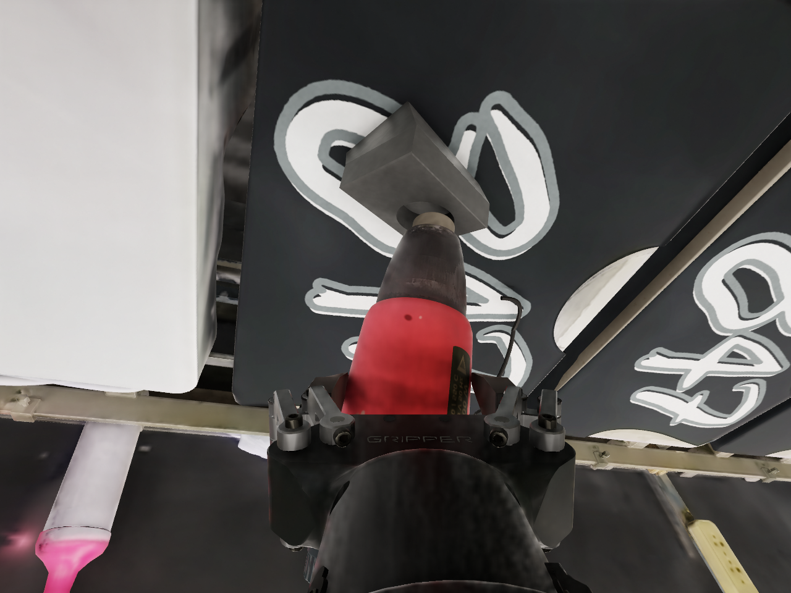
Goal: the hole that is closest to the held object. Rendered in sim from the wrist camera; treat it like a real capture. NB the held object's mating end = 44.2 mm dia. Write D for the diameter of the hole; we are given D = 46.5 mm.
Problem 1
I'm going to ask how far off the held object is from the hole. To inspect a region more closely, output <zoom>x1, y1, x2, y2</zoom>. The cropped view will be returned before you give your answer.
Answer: <zoom>280, 150, 610, 480</zoom>
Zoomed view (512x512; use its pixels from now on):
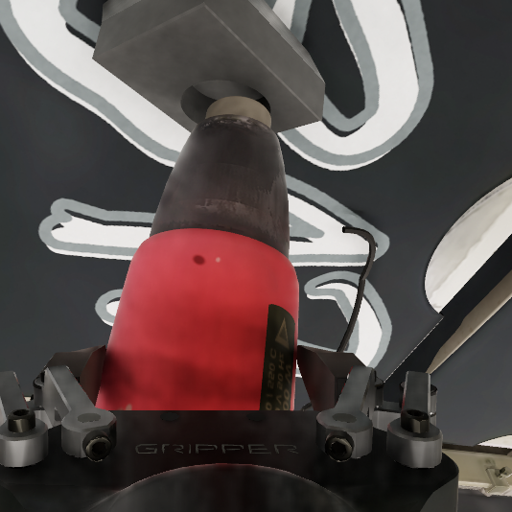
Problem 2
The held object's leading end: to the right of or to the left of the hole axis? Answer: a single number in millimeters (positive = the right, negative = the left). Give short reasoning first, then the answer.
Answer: Leading end at (238, 117), hole at (225, 108)
Gap along the axis ≈ 10.1 mm
Pushed straight in, it lands at (241, 100)
Its miss has a component of 14.8 px to the right
Scale that way ≈ 1.98 px/mm
Offset = 14.8 / 1.98 = 7.5 mm
Answer: 7.5
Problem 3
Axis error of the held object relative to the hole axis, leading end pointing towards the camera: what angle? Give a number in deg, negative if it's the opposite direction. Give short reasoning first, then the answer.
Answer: If it were straight, the held object would be seen about 57° from end-on
It's seen about 51° from end-on
Its rear end leans 57 - 51 = 6° nearer to the camera, so its leading end points further from the camera
Answer: -6
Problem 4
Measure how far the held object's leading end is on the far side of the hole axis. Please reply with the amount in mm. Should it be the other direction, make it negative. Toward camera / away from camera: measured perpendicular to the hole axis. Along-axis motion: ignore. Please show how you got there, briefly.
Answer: Leading end at (238, 117), hole at (225, 108)
Gap along the axis ≈ 10.1 mm
Pushed straight in, it lands at (241, 100)
Its miss has a component of 10.3 px nearer to the camera
Scale that way ≈ 1.13 px/mm
Offset = 10.3 / 1.13 = 9.1 mm
Answer: -9.1
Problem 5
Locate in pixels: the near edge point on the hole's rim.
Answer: (228, 80)
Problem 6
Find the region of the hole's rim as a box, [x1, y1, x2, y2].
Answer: [180, 80, 270, 132]
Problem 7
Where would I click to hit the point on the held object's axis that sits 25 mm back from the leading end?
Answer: (232, 158)
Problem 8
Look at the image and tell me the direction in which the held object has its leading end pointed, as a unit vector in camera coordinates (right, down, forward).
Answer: [0.17, -0.87, 0.47]
